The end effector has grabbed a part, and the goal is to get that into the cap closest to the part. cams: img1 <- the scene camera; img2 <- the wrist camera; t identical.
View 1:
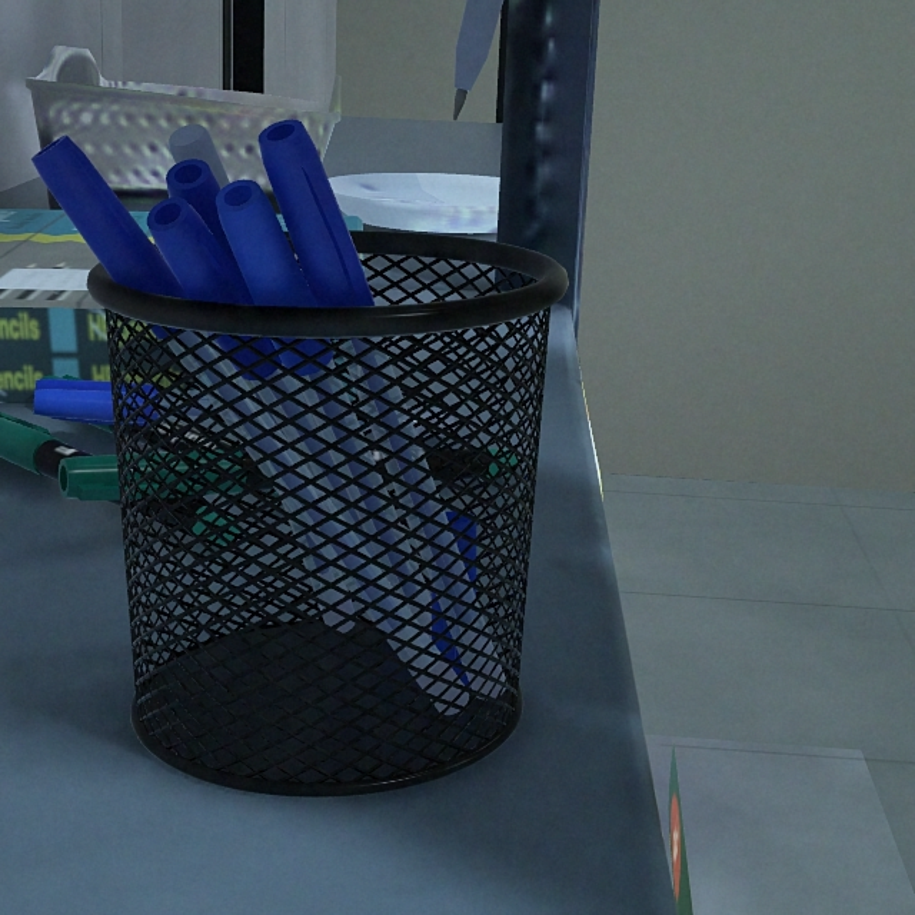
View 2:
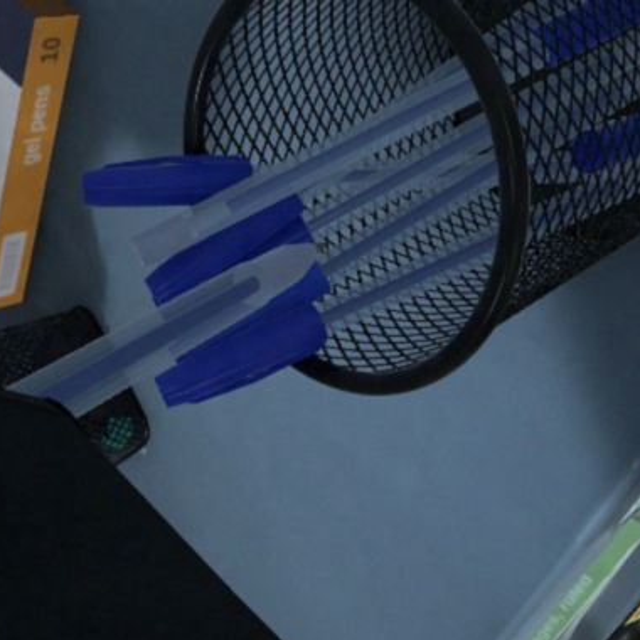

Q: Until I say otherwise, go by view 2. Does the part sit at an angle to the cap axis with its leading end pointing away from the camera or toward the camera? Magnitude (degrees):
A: 14.7° away

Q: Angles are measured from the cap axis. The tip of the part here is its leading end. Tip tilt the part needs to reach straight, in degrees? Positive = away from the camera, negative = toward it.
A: -14.7°

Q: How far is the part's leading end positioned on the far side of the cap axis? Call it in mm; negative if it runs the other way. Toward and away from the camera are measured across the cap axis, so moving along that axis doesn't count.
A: +0.6

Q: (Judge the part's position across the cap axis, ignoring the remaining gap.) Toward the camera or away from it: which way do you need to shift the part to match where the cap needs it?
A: Toward

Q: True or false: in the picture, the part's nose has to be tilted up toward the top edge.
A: False

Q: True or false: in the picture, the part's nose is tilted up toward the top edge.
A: True

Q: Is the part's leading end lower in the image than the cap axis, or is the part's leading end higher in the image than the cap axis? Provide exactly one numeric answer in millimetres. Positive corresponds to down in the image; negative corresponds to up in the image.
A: -0.4
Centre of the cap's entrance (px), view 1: (454, 517)
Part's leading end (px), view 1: (454, 120)
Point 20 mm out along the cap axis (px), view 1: (455, 424)
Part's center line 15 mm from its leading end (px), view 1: (474, 42)
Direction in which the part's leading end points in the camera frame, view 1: [-0.25, 0.96, 0.16]
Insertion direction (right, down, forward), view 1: [-0.01, 0.96, 0.29]
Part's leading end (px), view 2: (326, 243)
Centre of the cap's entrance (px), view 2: (588, 152)
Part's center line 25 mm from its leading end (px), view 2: (252, 284)
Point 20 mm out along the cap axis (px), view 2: (534, 171)
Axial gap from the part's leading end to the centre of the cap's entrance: 81.3 mm
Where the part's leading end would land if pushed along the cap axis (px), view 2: (585, 151)
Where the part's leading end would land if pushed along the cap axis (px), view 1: (450, 517)
